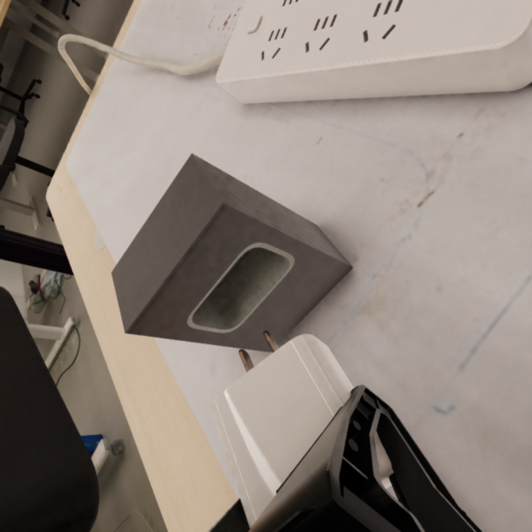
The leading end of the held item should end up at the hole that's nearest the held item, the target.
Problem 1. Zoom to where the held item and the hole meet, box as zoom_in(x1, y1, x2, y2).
zoom_in(110, 200, 420, 510)
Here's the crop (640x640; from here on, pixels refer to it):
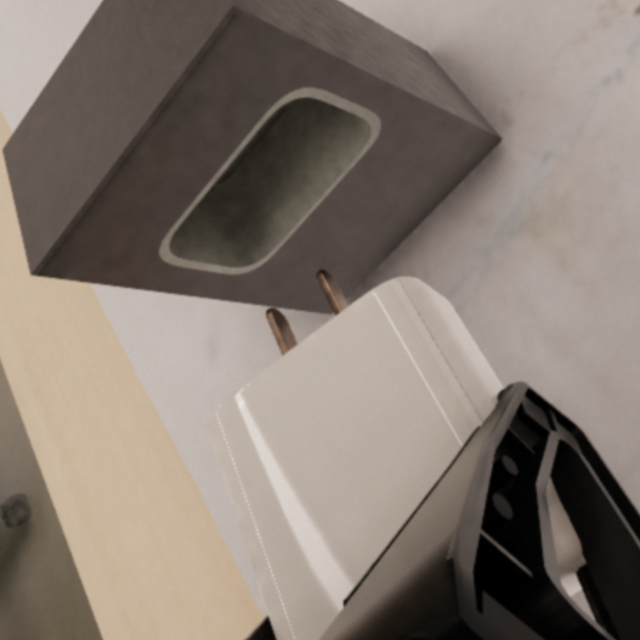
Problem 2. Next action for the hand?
Twist the held item 15 deg counterclockwise, as seen from its back end. Shift the held item 4.8 mm right. Then slide it straight in.
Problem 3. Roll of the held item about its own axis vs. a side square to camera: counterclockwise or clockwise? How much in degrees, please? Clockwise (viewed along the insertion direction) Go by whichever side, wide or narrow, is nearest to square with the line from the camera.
21 deg counterclockwise
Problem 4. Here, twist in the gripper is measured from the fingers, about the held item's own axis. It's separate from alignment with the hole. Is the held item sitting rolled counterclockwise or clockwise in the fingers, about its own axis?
clockwise
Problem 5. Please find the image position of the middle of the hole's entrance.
(271, 189)
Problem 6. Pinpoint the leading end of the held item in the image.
(297, 290)
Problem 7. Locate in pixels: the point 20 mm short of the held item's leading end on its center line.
(338, 376)
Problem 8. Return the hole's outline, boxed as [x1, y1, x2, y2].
[169, 97, 371, 267]
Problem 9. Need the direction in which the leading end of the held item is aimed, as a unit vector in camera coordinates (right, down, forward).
[-0.39, -0.65, 0.65]
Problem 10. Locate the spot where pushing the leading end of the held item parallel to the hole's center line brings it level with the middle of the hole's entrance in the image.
(251, 199)
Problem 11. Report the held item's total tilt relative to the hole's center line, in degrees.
2
